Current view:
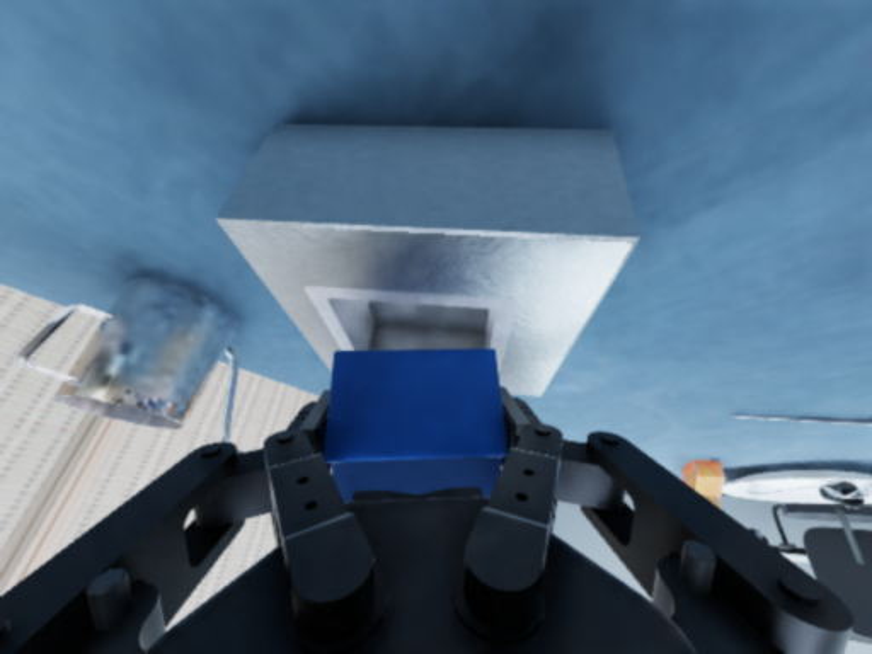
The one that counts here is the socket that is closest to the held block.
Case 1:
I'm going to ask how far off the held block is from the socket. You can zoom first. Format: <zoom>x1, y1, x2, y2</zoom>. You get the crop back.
<zoom>240, 200, 600, 560</zoom>
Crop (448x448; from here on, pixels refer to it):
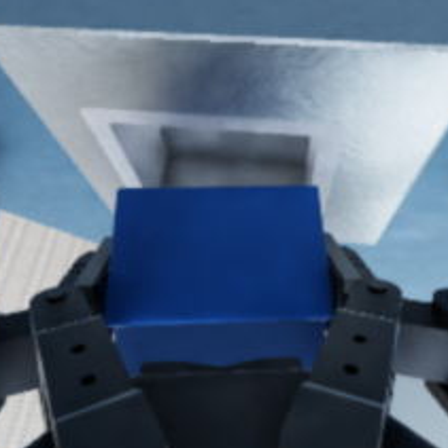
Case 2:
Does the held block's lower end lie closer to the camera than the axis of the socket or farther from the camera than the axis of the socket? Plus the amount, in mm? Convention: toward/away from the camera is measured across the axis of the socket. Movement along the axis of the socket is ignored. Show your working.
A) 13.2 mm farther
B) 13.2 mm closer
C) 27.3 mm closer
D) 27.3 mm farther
Leading end at (218, 217), socket at (221, 179)
Gap along the axis ≈ 9.0 mm
Pushed straight in, it lands at (222, 195)
Its miss has a component of 15.6 px farther from the camera
Scale that way ≈ 1.18 px/mm
Offset = 15.6 / 1.18 = 13.2 mm
=> A
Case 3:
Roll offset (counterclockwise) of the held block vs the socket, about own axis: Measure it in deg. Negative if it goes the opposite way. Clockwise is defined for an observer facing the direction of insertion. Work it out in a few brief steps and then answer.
Across its leading end, its midline runs from (133, 219) to (302, 215)
Matched to the socket, that would run from (135, 221) to (303, 213)
So it's rolled about 6° clockwise
=> -6
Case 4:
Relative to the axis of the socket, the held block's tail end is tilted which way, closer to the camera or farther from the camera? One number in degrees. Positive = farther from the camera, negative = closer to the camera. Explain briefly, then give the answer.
If it were straight, the held block would be seen about 68° from end-on
It's seen about 72° from end-on
Its tail end leans 72 - 68 = 4° farther from the camera, so its leading end points closer to the camera
=> 4
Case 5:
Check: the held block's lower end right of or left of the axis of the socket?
right
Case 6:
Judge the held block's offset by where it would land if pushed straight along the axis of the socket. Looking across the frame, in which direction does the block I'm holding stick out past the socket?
To the right.
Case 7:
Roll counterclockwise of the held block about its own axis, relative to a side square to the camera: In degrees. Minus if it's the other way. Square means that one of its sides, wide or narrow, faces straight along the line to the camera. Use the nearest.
0
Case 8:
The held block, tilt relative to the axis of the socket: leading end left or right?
left
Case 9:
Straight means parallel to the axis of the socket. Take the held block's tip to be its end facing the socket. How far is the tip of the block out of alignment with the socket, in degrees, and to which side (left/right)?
9 degrees, left
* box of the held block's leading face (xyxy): [115, 184, 319, 241]
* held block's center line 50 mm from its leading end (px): (221, 364)
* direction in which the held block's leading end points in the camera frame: [-0.04, -0.90, 0.43]
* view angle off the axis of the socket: 63 deg
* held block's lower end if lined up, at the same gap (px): (217, 202)
